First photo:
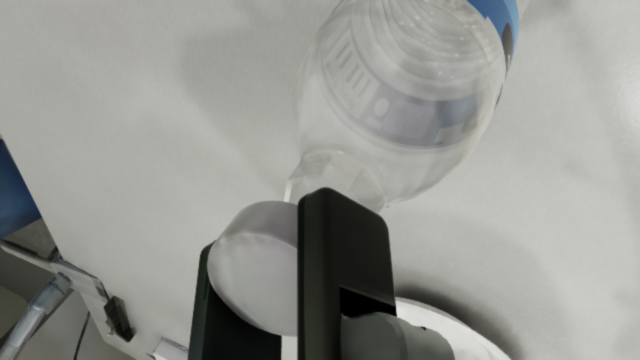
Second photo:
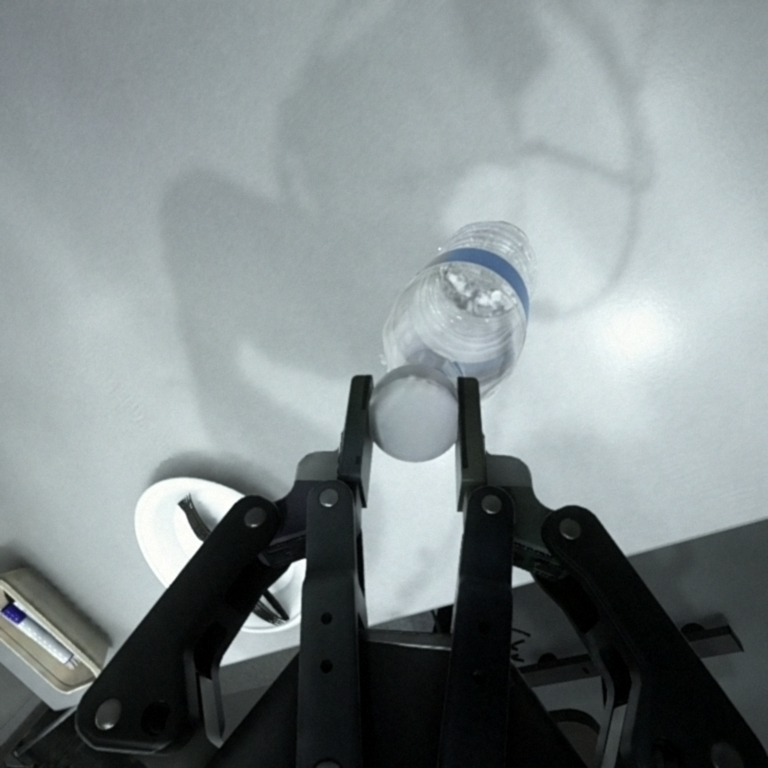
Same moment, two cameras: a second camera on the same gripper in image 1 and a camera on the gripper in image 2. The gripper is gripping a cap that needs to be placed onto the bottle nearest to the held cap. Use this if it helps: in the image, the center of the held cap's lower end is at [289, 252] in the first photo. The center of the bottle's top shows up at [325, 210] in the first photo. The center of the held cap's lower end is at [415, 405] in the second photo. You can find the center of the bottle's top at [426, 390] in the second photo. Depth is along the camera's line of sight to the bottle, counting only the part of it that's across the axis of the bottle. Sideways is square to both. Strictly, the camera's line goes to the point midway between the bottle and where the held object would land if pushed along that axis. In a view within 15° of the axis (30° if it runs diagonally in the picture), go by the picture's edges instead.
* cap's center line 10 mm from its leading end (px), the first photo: [272, 283]
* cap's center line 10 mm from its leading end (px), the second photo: [413, 419]
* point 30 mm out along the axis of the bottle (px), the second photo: [404, 435]
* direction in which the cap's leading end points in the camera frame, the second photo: [0.09, -0.37, 0.92]
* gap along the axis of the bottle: 15.9 mm
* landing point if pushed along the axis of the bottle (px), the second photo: [425, 384]
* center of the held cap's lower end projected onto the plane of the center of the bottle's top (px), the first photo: [318, 203]
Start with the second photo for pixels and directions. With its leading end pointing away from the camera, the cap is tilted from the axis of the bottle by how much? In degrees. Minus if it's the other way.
9
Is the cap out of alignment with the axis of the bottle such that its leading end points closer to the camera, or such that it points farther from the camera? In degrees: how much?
farther, 9°
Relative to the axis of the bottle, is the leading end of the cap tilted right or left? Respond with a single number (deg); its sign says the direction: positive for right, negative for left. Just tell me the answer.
-9
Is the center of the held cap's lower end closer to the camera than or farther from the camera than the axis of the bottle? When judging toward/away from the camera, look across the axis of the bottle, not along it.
closer
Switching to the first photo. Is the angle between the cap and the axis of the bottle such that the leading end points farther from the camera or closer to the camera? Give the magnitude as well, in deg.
farther, 13°
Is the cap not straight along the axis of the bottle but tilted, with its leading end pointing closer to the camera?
no
